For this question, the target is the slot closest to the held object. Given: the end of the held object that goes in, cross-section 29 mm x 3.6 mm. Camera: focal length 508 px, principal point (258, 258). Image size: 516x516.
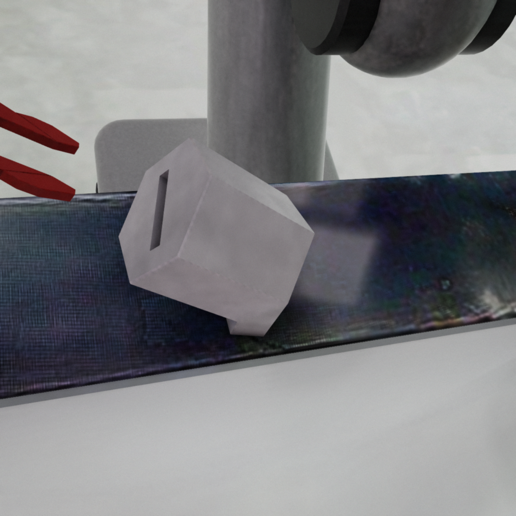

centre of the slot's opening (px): (159, 208)
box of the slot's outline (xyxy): [149, 168, 169, 251]
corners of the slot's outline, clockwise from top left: (159, 175), (169, 168), (159, 245), (149, 251)
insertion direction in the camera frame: [0.71, 0.34, 0.61]
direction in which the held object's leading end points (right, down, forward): [0.76, 0.30, 0.58]
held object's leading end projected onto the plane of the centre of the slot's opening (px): (159, 211)
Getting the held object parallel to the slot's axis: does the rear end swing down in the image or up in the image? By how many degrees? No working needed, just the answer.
up, 3°
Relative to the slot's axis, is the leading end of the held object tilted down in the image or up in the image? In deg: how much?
up, 3°
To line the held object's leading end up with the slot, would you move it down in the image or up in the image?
up
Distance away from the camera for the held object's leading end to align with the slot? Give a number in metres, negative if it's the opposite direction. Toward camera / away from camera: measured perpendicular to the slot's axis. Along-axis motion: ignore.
0.0004
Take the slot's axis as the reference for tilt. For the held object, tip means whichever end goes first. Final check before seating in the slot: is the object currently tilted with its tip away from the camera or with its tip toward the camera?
It is tilted with its tip 2° toward the camera.
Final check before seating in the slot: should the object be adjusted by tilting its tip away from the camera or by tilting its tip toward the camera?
It should be adjusted by tilting its tip 2° away from the camera.
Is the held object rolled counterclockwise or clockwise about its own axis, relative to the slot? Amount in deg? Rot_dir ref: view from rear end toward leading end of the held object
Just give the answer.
counterclockwise, 15°
